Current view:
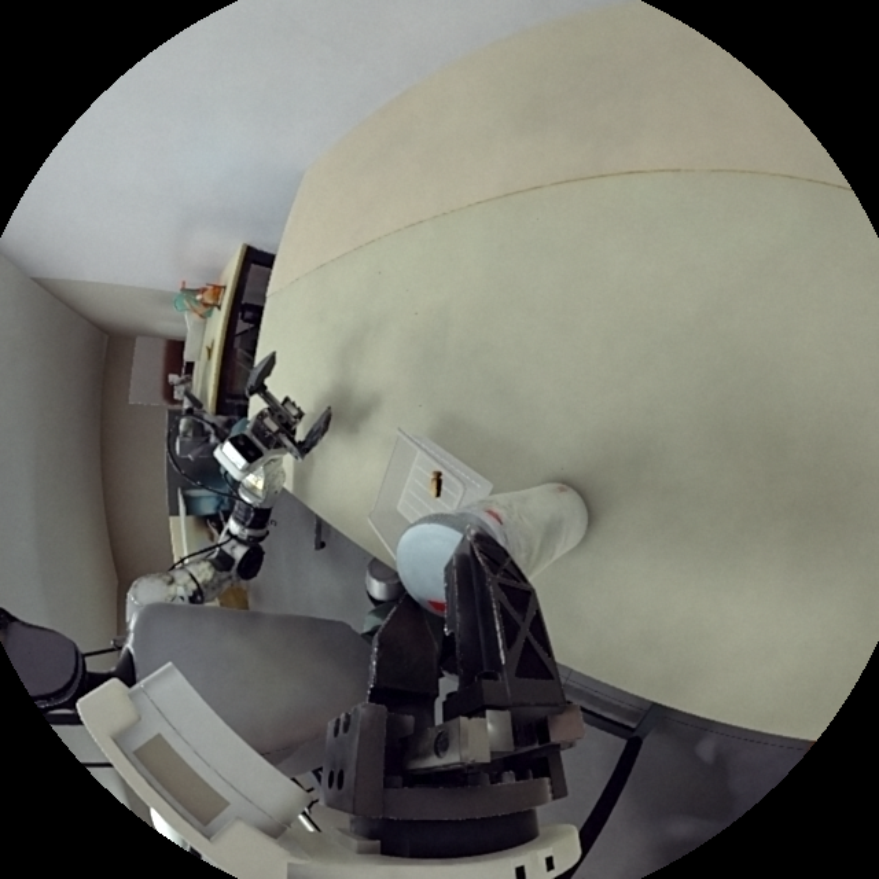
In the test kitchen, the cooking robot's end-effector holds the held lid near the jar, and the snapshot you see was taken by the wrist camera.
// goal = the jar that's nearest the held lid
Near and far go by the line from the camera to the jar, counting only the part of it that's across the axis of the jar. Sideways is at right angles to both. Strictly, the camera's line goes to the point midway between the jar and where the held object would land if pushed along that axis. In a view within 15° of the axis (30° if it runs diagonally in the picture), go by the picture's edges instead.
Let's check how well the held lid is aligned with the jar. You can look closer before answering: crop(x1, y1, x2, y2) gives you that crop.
crop(340, 490, 520, 670)
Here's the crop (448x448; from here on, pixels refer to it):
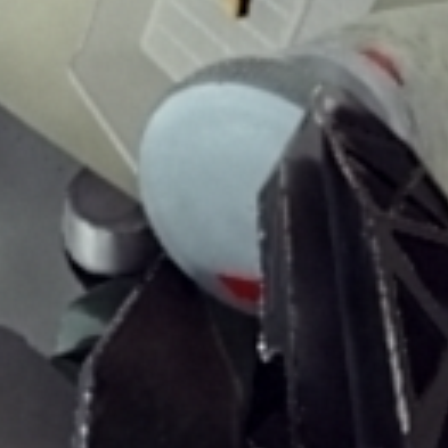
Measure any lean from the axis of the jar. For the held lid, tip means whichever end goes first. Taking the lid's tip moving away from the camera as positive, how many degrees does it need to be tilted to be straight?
-5°
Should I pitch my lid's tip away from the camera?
No.
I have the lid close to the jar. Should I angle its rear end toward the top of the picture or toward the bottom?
Top
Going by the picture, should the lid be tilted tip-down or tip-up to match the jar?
tip-down
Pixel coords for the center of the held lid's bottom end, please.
(276, 185)
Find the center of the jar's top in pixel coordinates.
(307, 166)
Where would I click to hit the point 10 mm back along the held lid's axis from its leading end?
(248, 211)
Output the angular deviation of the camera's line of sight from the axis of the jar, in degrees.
41 degrees
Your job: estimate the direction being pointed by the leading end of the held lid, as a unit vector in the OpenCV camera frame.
[0.50, -0.15, 0.85]
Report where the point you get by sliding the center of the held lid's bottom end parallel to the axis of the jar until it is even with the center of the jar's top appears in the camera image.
(301, 175)
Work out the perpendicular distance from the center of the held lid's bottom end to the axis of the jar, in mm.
2.2 mm
